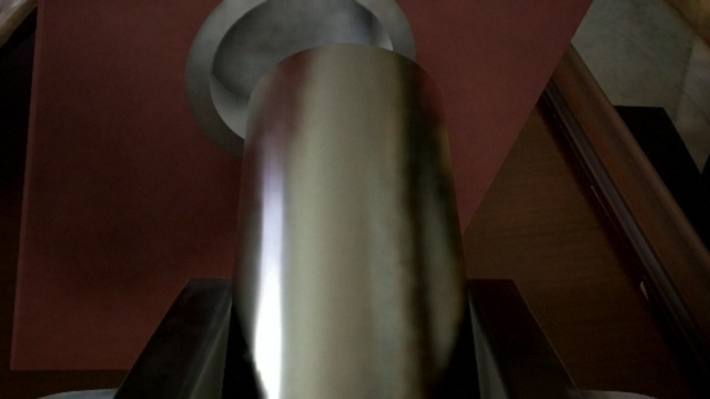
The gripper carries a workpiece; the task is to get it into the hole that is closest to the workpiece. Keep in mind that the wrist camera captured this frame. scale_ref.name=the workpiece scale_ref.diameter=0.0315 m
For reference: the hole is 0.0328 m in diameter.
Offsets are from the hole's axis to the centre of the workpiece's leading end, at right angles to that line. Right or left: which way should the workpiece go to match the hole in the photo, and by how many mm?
Left, 4 mm
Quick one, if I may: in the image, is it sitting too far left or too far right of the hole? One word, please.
right
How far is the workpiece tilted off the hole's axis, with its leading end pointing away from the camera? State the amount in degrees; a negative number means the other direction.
-5.4
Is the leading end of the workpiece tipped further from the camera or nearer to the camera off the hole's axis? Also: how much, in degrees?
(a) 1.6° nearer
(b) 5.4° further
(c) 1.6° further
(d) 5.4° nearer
d
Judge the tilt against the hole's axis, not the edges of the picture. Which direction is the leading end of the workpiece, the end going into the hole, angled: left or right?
right
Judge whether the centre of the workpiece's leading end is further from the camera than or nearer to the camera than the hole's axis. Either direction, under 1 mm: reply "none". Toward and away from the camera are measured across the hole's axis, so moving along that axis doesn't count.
none
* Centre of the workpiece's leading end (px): x=346, y=119
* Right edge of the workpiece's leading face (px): x=443, y=101
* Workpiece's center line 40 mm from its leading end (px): x=350, y=344
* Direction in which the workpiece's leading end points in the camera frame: [-0.02, -0.79, 0.62]
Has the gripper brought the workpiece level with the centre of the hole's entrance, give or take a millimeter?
No
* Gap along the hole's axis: 15 mm
